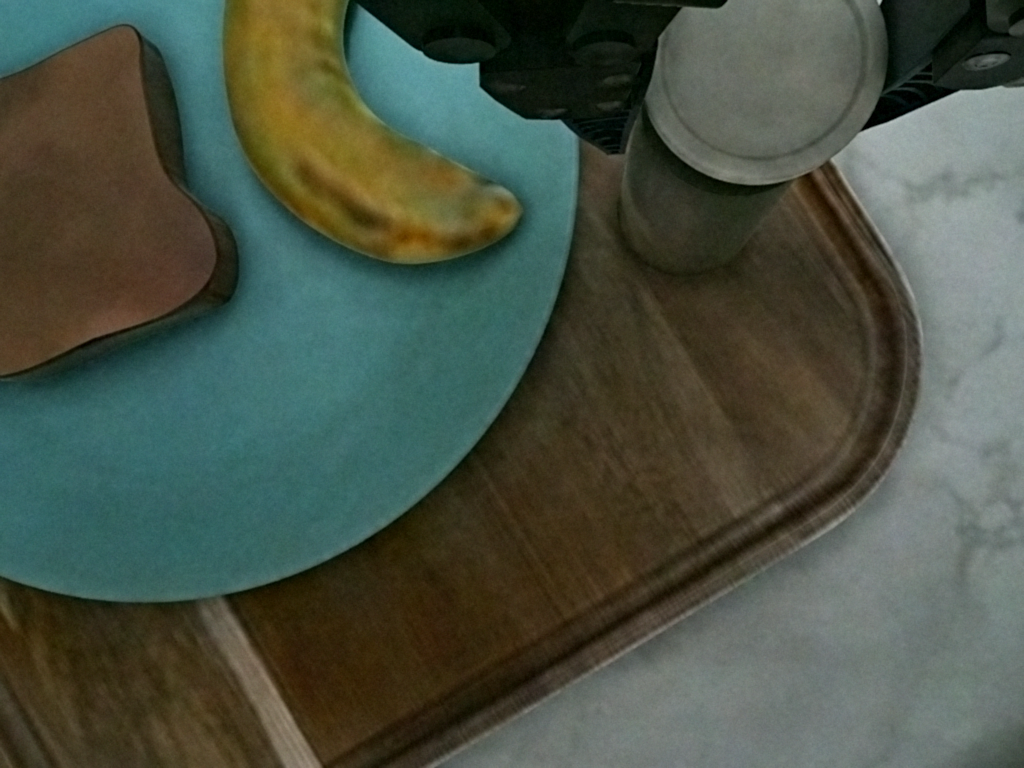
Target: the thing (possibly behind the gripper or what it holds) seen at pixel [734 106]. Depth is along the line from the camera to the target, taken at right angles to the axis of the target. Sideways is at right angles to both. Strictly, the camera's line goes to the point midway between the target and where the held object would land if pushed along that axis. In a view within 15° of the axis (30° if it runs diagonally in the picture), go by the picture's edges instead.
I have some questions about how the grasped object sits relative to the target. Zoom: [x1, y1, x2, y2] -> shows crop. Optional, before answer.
[570, 0, 1010, 440]
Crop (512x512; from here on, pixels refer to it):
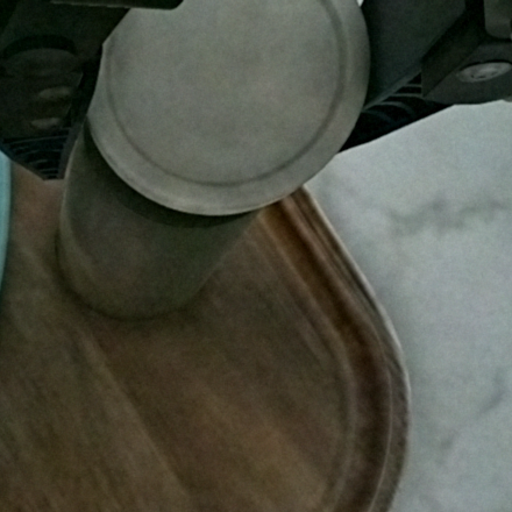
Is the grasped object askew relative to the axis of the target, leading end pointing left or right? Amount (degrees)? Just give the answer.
2° left
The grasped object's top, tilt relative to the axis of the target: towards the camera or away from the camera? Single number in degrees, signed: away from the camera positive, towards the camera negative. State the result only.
-3
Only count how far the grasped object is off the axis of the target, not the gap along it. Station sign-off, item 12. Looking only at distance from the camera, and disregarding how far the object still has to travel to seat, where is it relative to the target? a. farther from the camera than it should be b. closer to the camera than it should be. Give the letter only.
b
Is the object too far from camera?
No
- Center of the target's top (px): (191, 123)
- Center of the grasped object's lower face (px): (218, 78)
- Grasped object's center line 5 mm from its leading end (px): (225, 66)
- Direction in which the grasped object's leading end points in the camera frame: [0.07, -0.02, 1.00]
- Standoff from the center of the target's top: 26.0 mm
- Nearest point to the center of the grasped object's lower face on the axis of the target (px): (223, 61)
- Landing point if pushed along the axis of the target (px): (186, 137)
